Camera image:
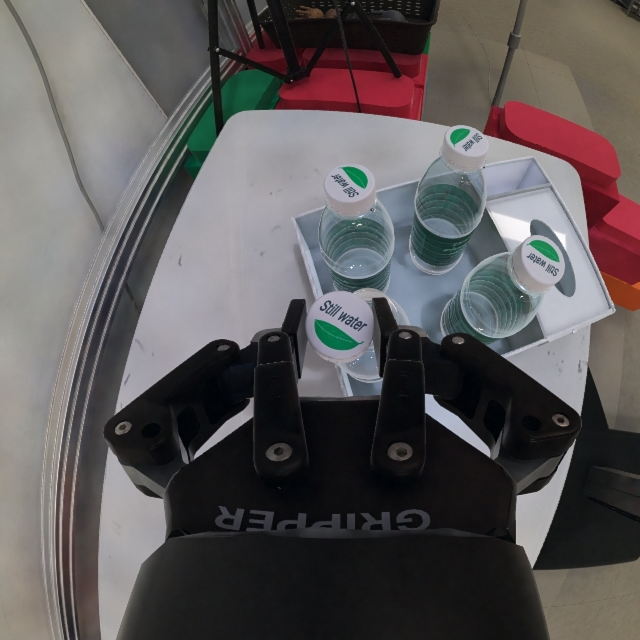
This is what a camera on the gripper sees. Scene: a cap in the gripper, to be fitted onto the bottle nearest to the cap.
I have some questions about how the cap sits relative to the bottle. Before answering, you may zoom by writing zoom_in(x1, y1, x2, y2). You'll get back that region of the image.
zoom_in(250, 250, 440, 440)
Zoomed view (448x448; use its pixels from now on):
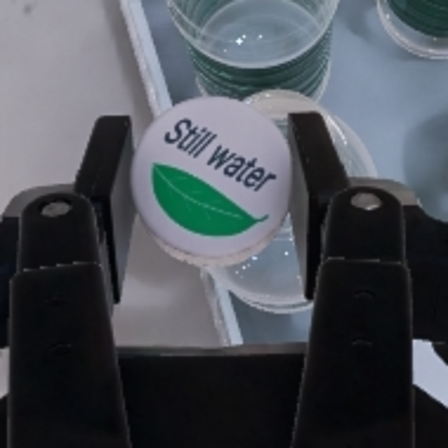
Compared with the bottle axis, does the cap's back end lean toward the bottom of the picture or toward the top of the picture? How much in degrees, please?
down, 1.3°
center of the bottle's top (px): x=277, y=143
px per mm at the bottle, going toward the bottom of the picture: 4.4
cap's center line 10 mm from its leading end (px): x=212, y=179
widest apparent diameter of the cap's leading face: 156 px
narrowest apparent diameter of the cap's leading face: 153 px
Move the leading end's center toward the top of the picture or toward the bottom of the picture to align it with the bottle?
up
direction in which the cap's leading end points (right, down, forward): [0.07, 0.21, 0.98]
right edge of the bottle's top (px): x=335, y=141
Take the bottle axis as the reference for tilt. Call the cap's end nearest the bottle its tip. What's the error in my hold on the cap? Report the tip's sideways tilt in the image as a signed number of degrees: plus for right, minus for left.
-5.1°
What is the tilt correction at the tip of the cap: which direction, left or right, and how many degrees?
Right, 5.1°
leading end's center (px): x=213, y=188
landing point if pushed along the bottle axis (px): x=215, y=194
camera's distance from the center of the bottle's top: 16.6 cm
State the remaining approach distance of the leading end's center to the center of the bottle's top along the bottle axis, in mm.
Can't tell exactly from nearly end-on: about 0 to 18 mm. A look from the side would settle it.
